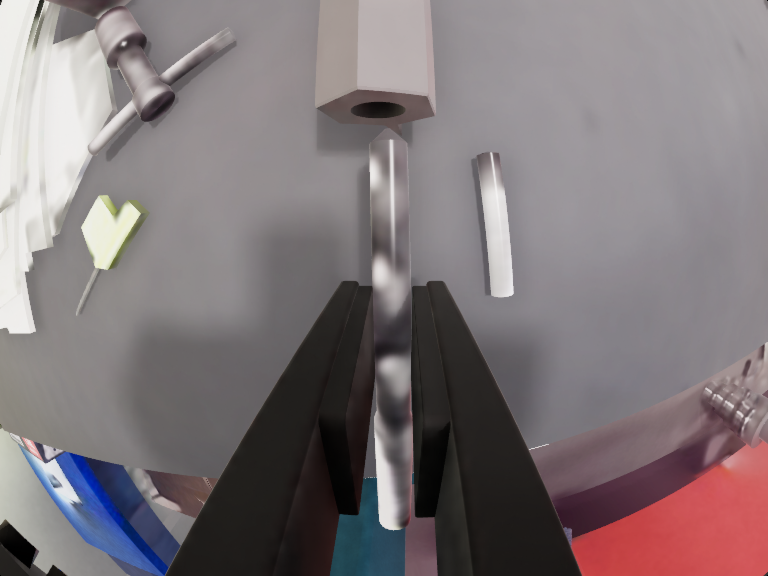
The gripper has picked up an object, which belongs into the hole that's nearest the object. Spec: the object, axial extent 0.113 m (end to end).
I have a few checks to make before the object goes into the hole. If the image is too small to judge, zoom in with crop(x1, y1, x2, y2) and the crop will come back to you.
crop(290, 50, 500, 260)
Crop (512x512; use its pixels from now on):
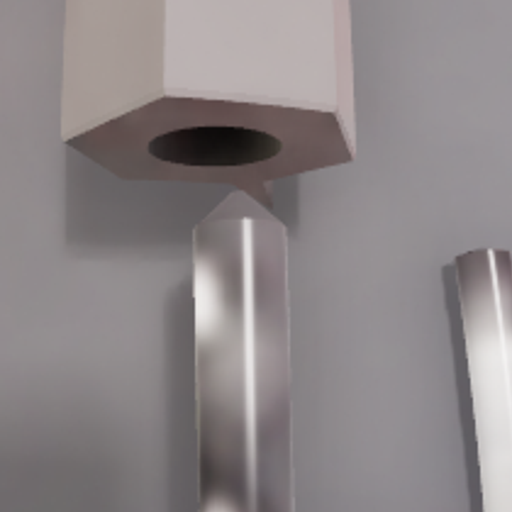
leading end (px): (238, 192)
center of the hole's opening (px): (214, 147)
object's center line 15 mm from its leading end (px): (242, 359)
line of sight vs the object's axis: 74°
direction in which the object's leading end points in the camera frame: [-0.02, -0.98, -0.21]
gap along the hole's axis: 3.7 mm
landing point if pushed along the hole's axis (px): (238, 152)
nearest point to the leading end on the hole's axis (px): (215, 187)
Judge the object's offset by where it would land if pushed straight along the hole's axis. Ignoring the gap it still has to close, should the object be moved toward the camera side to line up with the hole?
Yes
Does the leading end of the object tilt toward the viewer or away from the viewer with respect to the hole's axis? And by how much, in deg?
0°
